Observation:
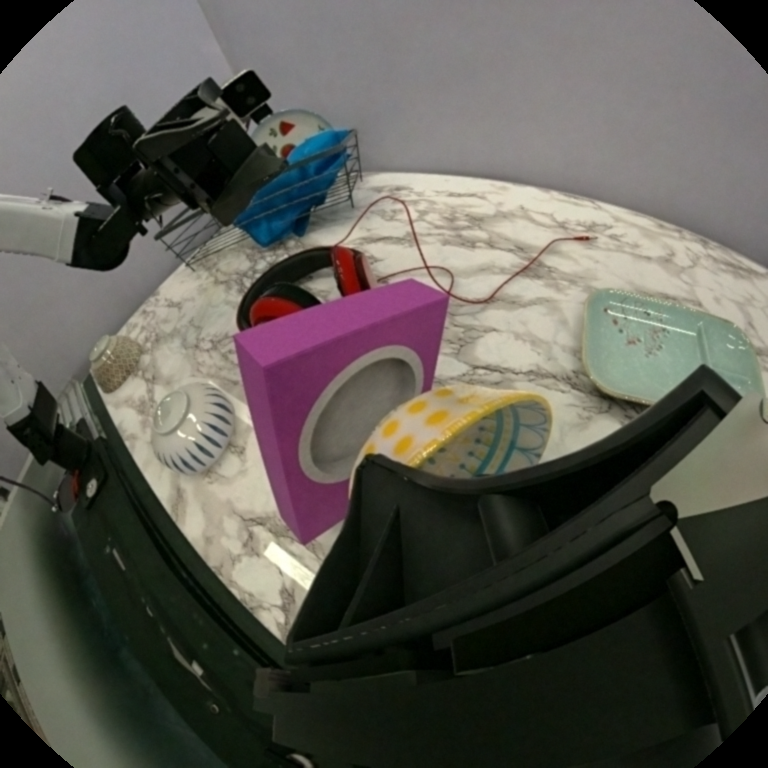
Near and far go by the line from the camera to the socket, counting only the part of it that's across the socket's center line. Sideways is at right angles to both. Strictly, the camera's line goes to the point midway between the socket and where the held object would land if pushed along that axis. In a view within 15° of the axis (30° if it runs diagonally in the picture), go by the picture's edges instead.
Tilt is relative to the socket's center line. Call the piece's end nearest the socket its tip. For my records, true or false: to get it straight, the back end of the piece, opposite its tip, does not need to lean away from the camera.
False
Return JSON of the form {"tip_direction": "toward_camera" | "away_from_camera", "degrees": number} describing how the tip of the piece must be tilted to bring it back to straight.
{"tip_direction": "toward_camera", "degrees": 11}
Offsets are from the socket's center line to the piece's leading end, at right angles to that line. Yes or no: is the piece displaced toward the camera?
No
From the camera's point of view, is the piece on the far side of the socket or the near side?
The far side
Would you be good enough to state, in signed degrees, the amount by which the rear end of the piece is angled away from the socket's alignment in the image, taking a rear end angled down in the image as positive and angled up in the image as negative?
+8°
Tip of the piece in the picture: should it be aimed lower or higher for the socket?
lower
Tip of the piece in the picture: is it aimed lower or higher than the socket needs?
higher
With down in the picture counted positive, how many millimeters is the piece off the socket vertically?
-6.6 mm
